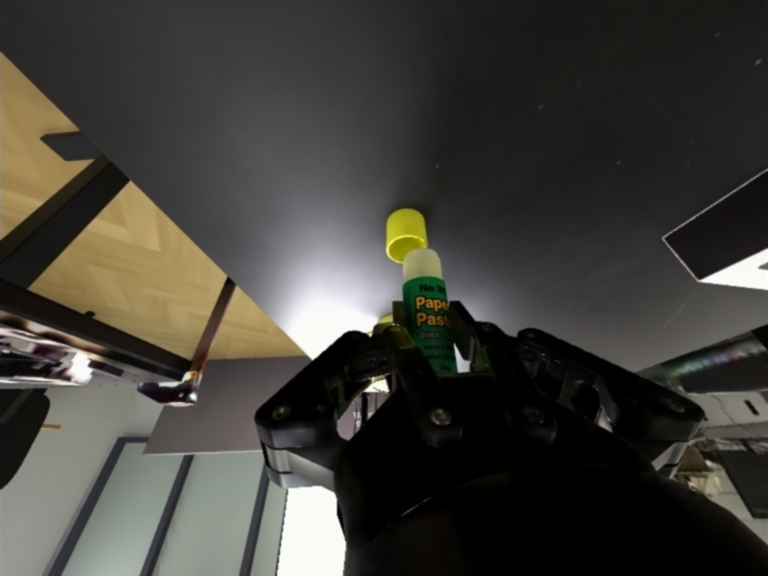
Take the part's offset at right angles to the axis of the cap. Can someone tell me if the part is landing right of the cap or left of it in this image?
It's landing right of it.

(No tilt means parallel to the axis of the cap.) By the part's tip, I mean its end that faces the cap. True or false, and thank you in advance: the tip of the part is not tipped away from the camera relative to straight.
True

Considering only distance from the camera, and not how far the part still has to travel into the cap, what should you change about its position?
Move it closer to the camera

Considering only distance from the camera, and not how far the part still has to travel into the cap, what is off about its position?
It is too far from the camera

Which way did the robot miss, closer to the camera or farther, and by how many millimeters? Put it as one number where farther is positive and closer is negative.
+5.6 mm
